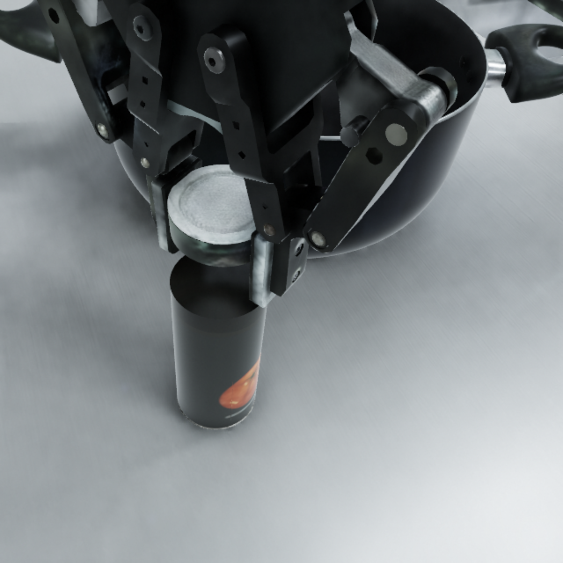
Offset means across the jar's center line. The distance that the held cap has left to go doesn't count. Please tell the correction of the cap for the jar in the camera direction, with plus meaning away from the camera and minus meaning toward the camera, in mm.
-4 mm

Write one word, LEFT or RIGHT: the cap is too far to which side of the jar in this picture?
RIGHT

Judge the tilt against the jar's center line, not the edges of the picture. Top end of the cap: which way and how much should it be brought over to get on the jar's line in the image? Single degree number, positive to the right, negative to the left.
2°

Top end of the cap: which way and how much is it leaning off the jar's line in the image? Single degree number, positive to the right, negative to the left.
-2°

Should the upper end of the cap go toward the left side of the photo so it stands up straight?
No

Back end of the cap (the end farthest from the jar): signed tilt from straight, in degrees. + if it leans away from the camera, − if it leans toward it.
-3°

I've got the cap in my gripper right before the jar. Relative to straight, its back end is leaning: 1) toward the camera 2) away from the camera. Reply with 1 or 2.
1
